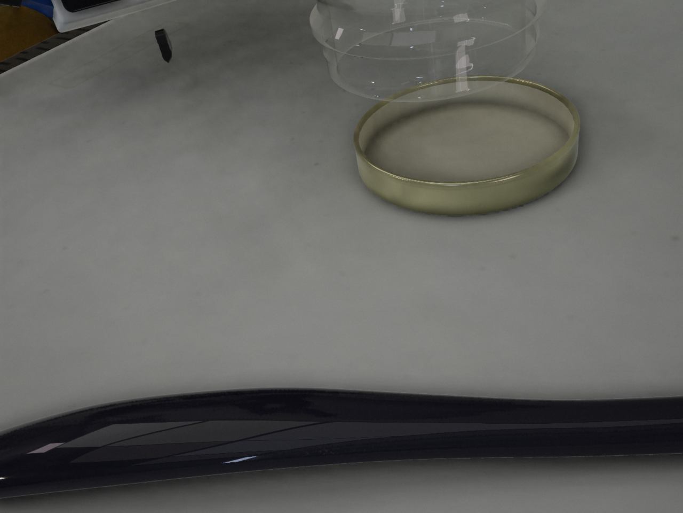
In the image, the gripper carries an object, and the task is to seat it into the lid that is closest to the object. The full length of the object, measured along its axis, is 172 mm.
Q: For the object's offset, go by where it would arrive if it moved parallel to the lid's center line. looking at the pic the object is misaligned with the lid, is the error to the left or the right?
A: to the left
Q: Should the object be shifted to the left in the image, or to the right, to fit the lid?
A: It should be shifted to the right.
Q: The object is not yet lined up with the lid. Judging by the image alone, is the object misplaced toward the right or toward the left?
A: Toward the left
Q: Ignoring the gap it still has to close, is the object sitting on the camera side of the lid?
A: No
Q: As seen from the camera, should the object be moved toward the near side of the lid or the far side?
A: near
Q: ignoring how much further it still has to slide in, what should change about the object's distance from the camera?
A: make it closer
